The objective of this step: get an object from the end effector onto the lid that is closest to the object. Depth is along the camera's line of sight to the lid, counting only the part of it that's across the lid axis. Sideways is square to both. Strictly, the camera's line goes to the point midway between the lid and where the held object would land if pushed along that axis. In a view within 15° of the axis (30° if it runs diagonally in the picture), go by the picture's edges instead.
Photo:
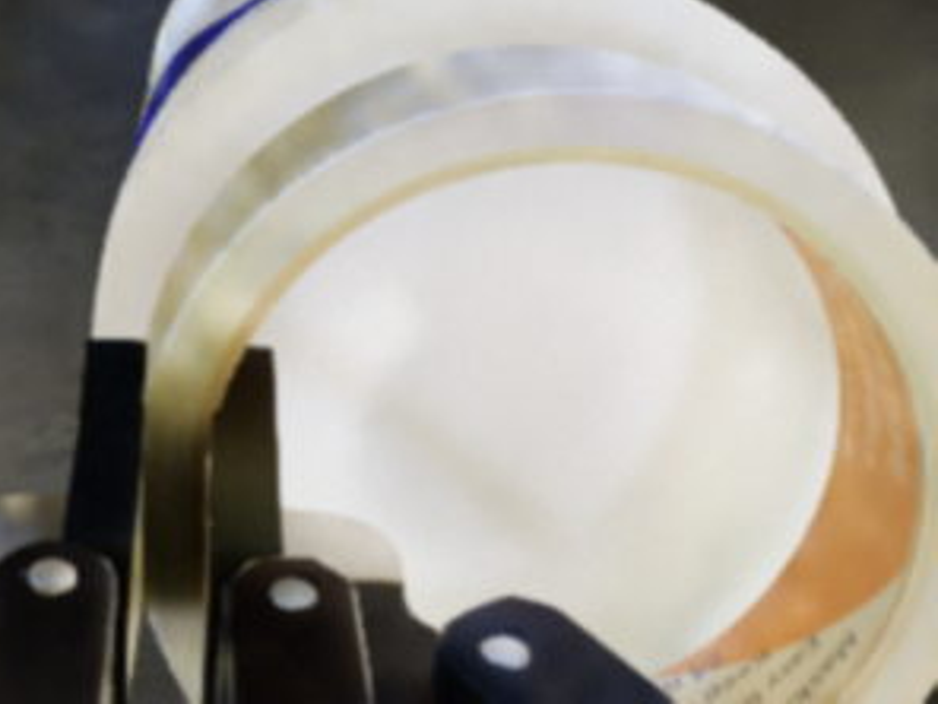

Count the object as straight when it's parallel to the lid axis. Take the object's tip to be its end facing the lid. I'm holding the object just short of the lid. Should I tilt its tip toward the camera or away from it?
Away from the camera.
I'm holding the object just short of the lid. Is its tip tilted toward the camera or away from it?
Toward the camera.
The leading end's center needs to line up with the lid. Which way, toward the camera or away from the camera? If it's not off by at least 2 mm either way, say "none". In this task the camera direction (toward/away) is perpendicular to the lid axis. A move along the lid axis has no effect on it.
none
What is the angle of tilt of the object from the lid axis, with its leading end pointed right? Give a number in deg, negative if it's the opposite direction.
-0.3
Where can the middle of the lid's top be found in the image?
(504, 394)
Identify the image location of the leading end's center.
(516, 420)
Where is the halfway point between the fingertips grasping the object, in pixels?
(178, 417)
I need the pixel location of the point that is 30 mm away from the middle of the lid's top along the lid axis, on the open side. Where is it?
(547, 487)
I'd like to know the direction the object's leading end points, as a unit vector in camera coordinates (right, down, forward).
[0.03, -0.21, 0.98]
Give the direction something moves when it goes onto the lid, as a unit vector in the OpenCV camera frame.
[0.06, -0.17, 0.98]
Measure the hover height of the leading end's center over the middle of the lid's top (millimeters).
9.8 mm
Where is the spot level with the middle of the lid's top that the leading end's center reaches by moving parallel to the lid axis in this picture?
(504, 392)
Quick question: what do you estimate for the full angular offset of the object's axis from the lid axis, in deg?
2.8 degrees
